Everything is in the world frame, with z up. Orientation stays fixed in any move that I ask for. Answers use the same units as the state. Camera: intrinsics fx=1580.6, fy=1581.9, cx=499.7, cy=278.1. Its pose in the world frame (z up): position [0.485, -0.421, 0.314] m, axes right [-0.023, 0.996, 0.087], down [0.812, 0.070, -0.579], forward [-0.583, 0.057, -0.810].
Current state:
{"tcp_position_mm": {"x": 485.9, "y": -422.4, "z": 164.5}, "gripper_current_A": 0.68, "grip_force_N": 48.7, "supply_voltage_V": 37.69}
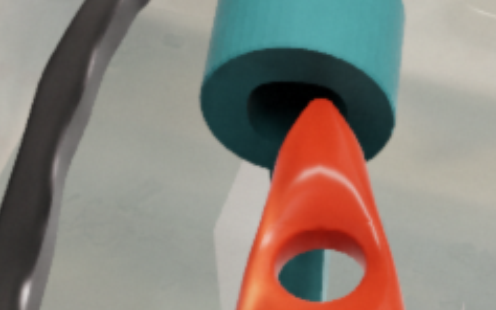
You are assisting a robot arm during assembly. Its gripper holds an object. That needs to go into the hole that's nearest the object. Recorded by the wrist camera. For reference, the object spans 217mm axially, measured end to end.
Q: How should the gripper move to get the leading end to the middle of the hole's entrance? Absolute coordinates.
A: {"x": 485.3, "y": -425.6, "z": 162.1}
